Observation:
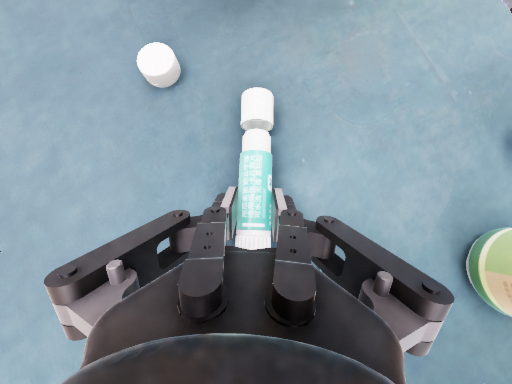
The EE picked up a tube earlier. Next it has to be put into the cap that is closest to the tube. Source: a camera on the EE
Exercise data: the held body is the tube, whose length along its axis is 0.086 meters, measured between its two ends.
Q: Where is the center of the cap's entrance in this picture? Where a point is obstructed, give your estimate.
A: [256, 126]

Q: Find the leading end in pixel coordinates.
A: [256, 134]

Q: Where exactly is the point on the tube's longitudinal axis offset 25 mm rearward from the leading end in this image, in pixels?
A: [255, 166]

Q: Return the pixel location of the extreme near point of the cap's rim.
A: [257, 119]

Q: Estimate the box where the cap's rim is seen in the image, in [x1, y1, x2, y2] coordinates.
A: [243, 120, 270, 132]

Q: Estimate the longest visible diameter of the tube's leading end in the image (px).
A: 24 px

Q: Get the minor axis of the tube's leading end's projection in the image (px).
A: 11 px

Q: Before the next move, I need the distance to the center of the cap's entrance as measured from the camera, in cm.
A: 17.5 cm

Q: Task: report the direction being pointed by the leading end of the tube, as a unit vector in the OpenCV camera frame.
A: [0.03, -0.98, 0.18]

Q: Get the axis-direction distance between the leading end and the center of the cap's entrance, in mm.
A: 7 mm

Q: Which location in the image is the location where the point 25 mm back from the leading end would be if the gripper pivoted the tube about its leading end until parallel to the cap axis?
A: [256, 166]

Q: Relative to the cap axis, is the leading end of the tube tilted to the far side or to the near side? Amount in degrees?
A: Far side, 2.3 degrees

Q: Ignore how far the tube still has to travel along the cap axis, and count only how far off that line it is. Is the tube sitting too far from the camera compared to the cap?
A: No

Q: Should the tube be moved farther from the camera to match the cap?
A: Yes

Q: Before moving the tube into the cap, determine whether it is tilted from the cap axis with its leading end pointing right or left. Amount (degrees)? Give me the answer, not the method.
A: Right, 0.7 degrees
